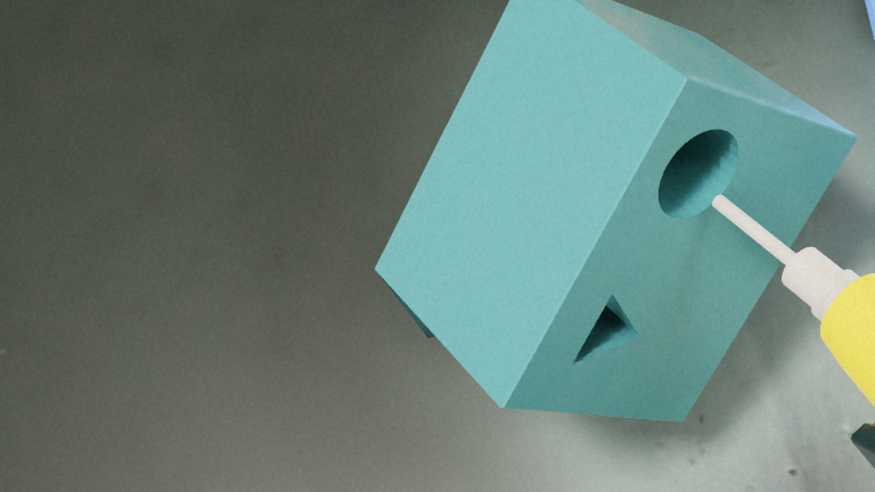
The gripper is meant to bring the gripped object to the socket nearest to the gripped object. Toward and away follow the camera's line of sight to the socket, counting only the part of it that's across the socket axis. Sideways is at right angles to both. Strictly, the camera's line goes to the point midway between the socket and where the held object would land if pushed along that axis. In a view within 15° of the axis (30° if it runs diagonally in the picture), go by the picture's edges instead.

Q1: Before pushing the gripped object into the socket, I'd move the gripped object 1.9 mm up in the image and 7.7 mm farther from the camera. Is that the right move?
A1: Not yet. That move goes the wrong way. Swing the gripped object's back end 3 deg closer to the camera, pivoting on its leading end. Shift the gripped object 1.9 mm up in the image and 7.7 mm closer to the camera. Then slide it straight in.

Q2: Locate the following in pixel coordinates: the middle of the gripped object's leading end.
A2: (717, 200)

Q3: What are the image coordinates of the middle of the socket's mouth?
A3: (698, 174)

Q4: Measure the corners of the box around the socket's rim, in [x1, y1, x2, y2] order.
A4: [658, 129, 738, 218]

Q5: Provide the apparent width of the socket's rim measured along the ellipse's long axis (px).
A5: 103

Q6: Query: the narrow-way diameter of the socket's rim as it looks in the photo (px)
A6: 61

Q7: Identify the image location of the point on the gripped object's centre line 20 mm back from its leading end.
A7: (785, 255)

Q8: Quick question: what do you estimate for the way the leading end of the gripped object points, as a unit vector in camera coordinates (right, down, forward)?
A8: [-0.53, -0.55, 0.64]

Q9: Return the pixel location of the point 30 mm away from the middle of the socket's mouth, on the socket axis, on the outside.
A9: (802, 252)

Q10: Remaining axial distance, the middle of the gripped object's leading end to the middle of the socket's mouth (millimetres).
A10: 2.1 mm

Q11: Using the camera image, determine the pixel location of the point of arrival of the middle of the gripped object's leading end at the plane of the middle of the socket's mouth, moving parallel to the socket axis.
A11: (711, 195)

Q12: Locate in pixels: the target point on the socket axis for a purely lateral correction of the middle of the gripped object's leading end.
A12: (705, 179)

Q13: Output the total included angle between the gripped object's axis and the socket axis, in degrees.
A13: 3
